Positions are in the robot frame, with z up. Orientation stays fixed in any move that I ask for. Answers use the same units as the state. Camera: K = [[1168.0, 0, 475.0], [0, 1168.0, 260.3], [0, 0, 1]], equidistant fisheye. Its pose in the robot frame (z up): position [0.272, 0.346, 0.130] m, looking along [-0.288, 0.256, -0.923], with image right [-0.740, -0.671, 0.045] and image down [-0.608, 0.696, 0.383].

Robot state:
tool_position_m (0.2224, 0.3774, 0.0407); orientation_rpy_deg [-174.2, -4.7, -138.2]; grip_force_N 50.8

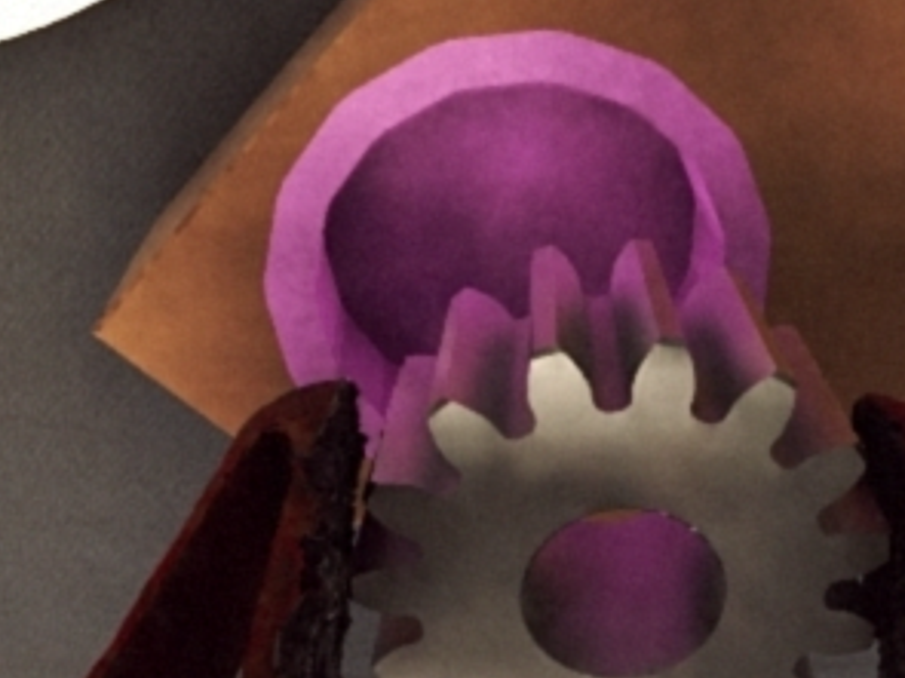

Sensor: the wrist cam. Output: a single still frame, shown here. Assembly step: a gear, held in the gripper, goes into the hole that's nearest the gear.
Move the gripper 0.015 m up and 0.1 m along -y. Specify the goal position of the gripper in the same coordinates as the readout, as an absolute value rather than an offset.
(0.2224, 0.2774, 0.0557)
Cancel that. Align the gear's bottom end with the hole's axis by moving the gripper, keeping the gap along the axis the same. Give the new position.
(0.2316, 0.3766, 0.0407)
